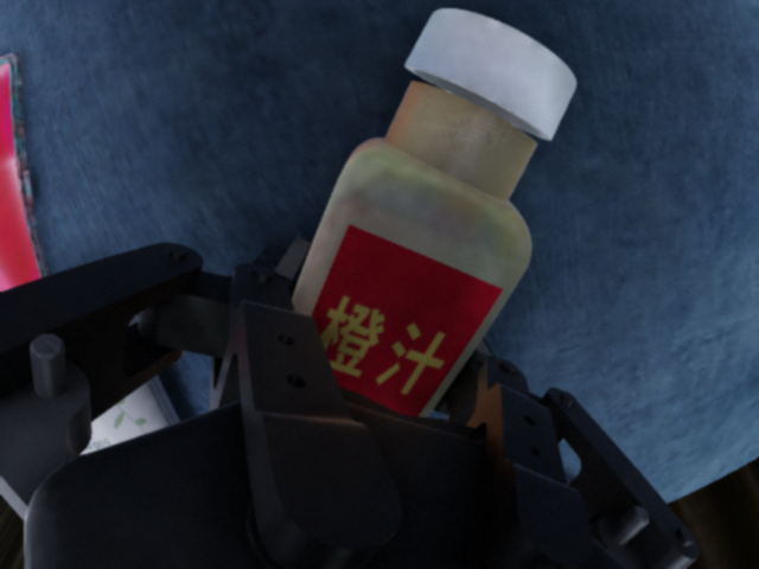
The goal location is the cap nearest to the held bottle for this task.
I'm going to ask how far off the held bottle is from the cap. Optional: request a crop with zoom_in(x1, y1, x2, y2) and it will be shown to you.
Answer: zoom_in(160, 0, 600, 440)
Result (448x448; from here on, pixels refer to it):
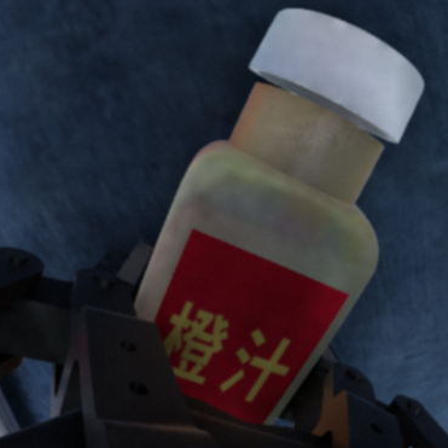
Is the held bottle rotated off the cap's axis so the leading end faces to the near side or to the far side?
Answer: far side
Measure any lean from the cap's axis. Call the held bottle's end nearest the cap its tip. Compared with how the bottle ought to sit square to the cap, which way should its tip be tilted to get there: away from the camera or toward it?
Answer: Toward it
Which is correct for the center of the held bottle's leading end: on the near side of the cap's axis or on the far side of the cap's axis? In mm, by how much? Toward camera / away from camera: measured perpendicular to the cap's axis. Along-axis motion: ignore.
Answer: Unclear from this view: somewhere between 12.0 mm to the near side and 5.0 mm to the far side. A closer look or another angle would help.
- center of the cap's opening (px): [324, 103]
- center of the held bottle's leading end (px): [320, 114]
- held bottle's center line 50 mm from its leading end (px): [236, 283]
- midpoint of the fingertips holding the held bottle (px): [213, 307]
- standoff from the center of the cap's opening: 2.7 mm
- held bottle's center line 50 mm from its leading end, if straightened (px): [236, 279]
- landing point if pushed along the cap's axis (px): [325, 104]
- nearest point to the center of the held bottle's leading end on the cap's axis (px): [319, 113]
